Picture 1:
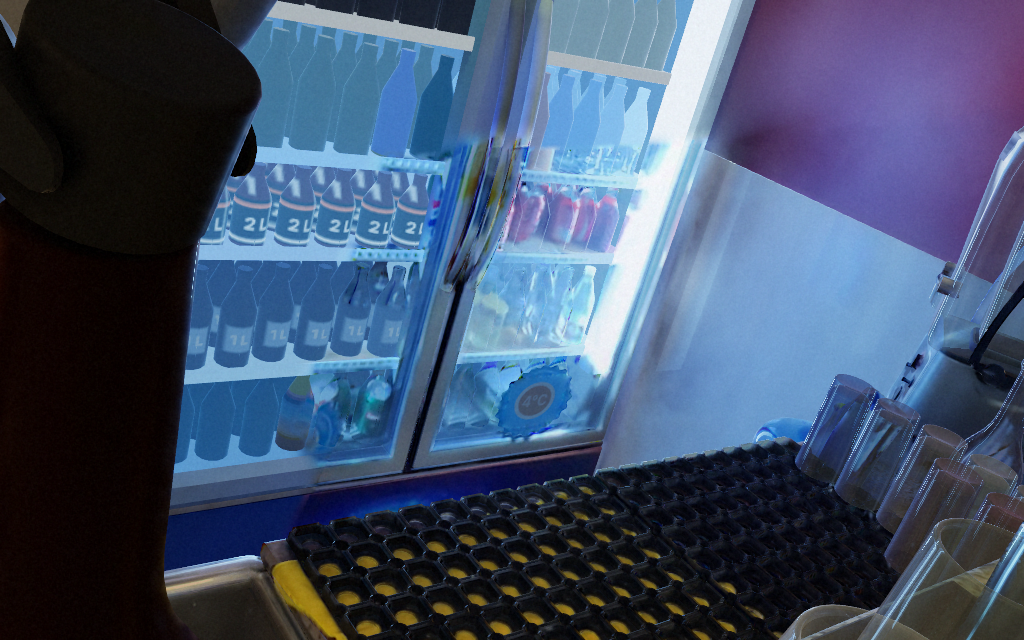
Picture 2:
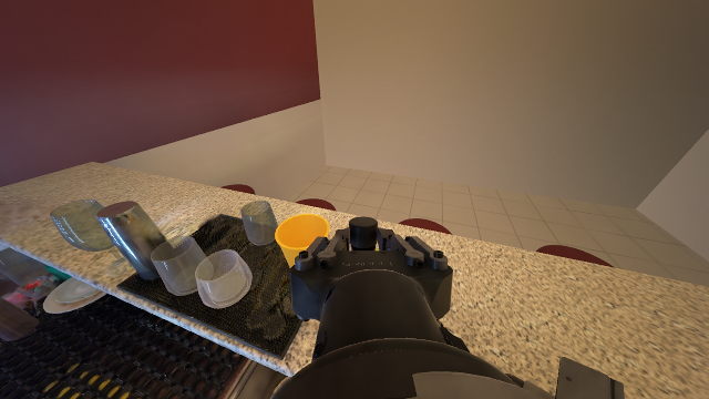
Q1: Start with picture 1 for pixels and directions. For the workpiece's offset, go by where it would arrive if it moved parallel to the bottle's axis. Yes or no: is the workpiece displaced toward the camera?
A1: No
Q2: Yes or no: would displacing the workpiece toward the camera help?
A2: Yes
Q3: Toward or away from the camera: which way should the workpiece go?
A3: Toward the camera
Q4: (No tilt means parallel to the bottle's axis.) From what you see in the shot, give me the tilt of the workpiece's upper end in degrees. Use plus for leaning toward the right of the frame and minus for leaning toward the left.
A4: 10°
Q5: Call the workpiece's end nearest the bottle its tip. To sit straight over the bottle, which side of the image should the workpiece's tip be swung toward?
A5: Right
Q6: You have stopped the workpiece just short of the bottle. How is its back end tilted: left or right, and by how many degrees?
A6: Right, 10°
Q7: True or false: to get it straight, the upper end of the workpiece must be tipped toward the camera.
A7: False
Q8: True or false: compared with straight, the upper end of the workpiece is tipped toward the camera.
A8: True
